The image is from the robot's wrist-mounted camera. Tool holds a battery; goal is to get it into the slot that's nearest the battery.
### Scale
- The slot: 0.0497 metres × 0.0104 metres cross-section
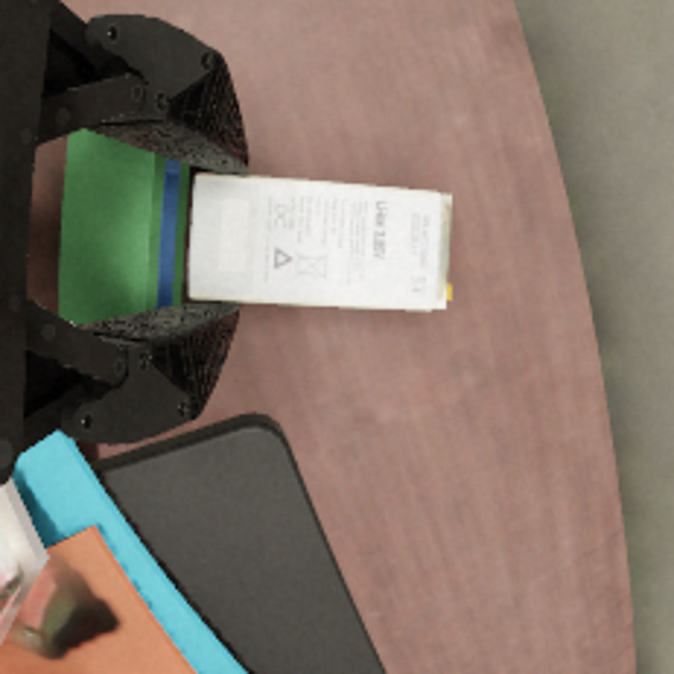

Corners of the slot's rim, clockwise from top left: (166, 167), (179, 170), (171, 313), (157, 317)

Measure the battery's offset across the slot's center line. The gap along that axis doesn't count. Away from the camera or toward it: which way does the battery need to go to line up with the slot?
toward
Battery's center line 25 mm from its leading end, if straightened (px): (257, 240)
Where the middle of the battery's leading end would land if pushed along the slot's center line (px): (177, 234)

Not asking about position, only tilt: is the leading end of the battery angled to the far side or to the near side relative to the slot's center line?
Near side
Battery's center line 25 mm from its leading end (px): (260, 239)
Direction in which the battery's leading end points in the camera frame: [-0.97, -0.06, -0.25]
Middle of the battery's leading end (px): (190, 235)

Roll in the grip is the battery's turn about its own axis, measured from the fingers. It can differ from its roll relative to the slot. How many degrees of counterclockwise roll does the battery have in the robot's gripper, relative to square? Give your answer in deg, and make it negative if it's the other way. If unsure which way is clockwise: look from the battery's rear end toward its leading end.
-2

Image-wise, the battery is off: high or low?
High

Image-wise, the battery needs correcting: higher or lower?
Lower
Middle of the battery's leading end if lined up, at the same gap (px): (180, 243)
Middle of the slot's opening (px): (167, 242)
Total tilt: 19°
